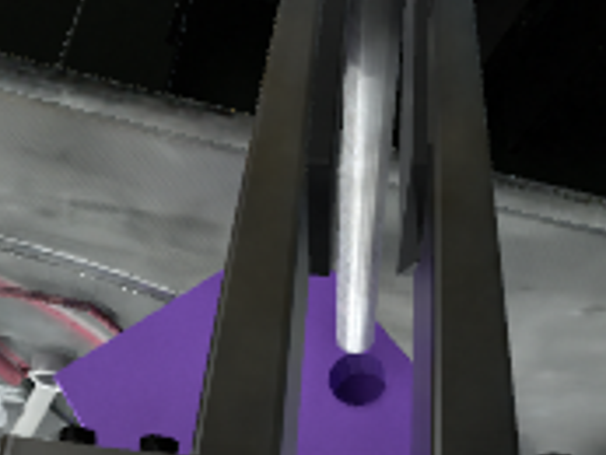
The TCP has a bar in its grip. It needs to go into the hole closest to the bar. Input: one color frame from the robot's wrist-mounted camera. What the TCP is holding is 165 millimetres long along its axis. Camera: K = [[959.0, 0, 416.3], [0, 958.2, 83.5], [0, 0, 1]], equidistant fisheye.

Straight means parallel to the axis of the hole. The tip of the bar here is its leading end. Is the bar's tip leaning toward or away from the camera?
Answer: It's leaning toward the camera.
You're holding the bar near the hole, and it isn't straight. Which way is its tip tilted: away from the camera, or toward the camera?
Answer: toward
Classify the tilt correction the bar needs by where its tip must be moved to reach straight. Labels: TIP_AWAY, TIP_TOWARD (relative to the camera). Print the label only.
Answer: TIP_AWAY
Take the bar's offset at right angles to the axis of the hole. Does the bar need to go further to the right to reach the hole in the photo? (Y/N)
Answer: N
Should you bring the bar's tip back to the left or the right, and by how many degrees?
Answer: The right, 8°
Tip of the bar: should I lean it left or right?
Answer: Right.
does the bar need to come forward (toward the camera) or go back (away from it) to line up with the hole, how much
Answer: forward, 5 mm
